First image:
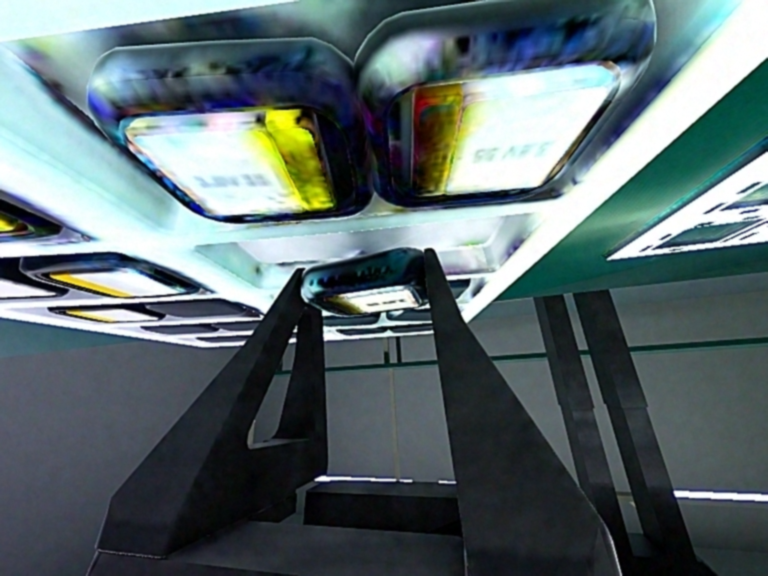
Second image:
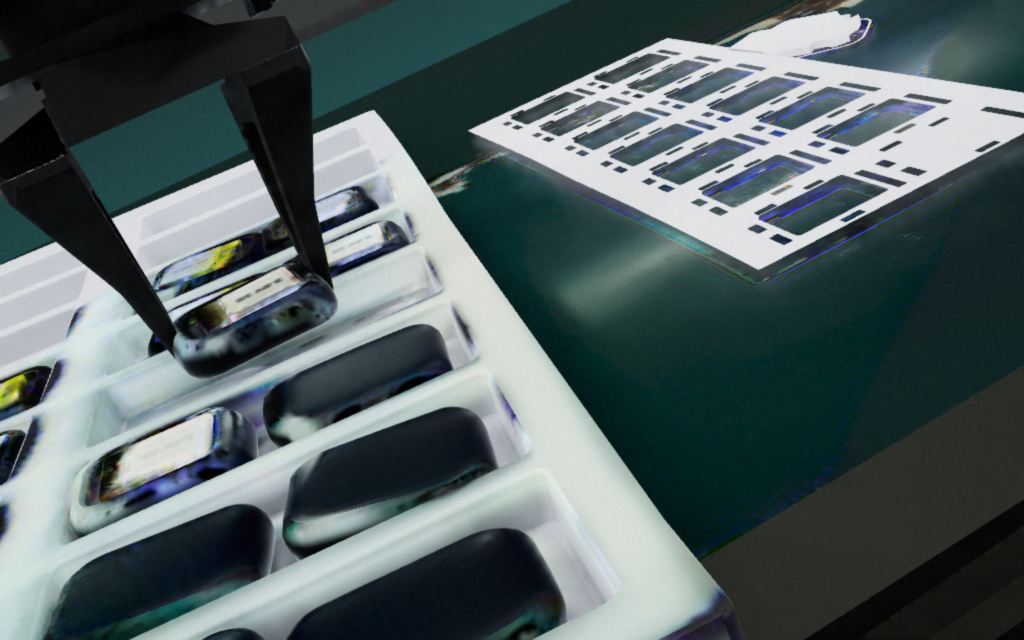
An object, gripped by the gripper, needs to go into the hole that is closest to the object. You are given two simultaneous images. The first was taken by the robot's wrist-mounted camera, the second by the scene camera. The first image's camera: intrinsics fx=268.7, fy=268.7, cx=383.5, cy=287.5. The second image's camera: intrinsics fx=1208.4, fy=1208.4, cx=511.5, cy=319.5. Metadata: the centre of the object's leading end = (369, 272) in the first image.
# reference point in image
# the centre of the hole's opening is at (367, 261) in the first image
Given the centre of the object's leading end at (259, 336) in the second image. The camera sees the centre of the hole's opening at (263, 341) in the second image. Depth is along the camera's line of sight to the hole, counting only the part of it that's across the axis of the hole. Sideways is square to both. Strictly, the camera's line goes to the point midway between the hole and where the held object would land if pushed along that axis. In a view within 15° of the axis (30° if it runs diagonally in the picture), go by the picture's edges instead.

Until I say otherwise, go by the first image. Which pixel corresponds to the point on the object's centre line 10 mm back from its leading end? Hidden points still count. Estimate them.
(370, 295)
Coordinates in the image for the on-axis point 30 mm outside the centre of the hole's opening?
(370, 336)
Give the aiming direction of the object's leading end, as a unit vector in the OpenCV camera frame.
[-0.05, -0.94, 0.32]
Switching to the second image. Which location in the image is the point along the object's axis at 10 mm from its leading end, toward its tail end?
(246, 308)
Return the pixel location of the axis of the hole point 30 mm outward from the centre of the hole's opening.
(222, 258)
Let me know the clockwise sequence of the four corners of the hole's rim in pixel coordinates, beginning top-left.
(96, 388), (419, 246), (446, 289), (83, 450)
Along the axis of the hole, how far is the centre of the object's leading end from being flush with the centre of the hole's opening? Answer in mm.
3.3 mm
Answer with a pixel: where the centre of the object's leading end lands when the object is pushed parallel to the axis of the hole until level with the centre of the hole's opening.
(264, 345)
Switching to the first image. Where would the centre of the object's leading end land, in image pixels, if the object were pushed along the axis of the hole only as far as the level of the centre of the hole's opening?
(369, 265)
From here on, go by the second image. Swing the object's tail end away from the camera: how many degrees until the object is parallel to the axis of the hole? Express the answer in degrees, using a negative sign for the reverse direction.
-0.6
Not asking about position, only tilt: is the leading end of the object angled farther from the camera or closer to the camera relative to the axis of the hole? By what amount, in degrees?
closer, 0.6°
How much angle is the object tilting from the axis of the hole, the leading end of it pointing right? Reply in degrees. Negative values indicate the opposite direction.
-0.2
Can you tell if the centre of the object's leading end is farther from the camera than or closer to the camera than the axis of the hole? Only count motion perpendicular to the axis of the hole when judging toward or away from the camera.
closer
